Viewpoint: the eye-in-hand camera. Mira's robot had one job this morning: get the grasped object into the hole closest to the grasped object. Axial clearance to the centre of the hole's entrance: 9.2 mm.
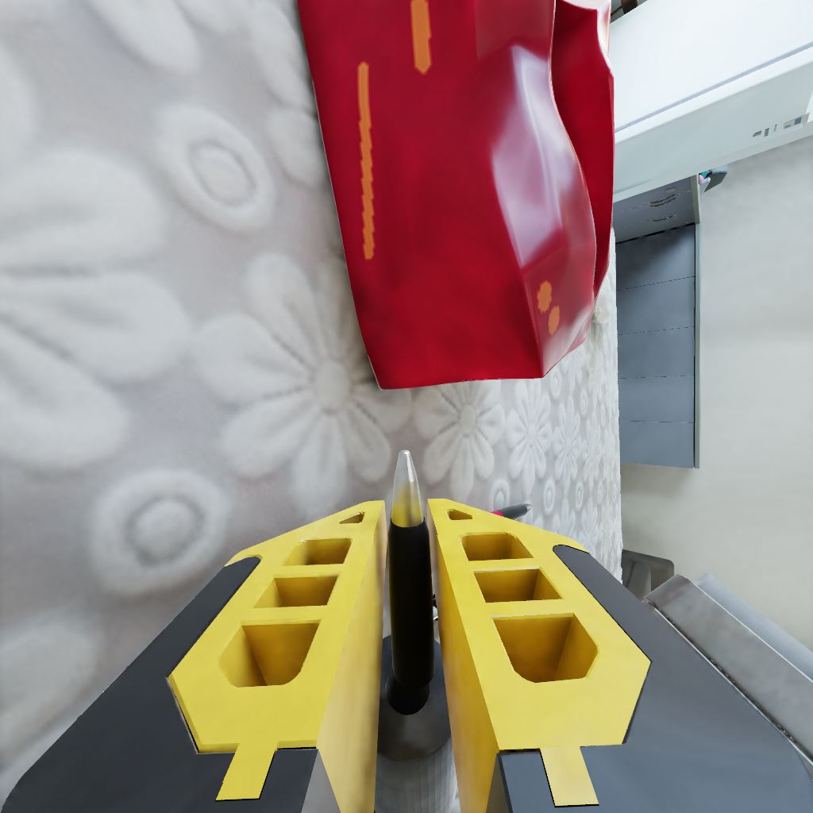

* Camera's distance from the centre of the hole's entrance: 11.6 cm
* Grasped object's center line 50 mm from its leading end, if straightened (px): (406, 514)
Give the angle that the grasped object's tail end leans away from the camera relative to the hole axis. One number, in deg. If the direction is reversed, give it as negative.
16.3
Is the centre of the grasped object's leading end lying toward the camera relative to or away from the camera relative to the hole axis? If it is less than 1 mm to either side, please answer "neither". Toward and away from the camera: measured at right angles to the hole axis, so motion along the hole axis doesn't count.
neither
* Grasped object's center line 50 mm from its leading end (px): (405, 474)
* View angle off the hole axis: 24.5 degrees
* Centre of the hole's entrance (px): (406, 686)
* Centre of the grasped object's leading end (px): (413, 667)
